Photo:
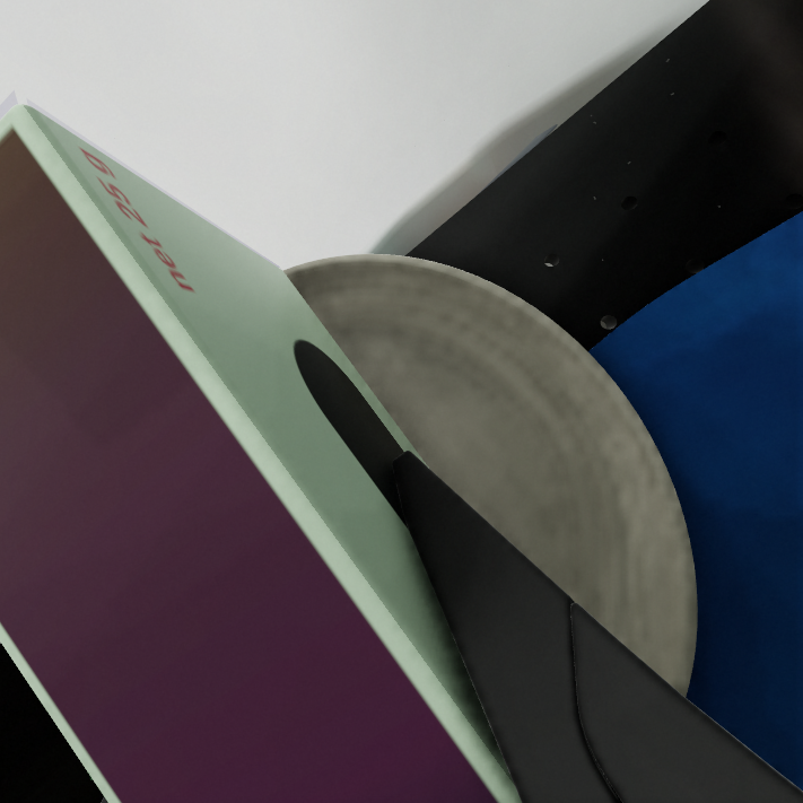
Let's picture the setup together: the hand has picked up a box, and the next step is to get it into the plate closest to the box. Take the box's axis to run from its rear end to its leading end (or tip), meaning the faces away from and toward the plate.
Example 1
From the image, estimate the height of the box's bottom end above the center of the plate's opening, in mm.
17.5 mm
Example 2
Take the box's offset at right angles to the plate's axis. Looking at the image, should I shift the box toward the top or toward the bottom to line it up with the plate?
Shift it toward the bottom of the image.
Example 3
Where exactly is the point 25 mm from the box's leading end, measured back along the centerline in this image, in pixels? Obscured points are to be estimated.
(330,513)
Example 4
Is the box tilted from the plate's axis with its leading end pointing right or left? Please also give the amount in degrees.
Left, 12 deg
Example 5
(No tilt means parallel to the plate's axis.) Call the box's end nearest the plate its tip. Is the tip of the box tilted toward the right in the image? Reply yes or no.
no
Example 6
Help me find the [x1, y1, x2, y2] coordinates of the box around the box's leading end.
[187, 267, 532, 670]
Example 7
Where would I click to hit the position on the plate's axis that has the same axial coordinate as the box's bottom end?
(308,560)
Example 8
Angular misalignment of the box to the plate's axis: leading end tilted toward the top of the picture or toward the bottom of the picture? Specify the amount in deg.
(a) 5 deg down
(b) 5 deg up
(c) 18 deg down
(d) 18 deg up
b
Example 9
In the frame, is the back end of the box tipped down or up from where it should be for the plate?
down
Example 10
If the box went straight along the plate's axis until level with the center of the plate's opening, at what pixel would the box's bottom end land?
(370,457)
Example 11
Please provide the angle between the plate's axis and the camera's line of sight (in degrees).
35 deg
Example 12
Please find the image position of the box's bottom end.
(351,470)
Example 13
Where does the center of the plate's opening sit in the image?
(333,534)
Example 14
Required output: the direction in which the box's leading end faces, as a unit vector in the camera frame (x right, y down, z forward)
[0.12, -0.05, 0.99]
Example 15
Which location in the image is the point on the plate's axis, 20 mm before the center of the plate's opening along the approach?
(304,565)
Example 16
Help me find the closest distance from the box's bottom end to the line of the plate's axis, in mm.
31.0 mm
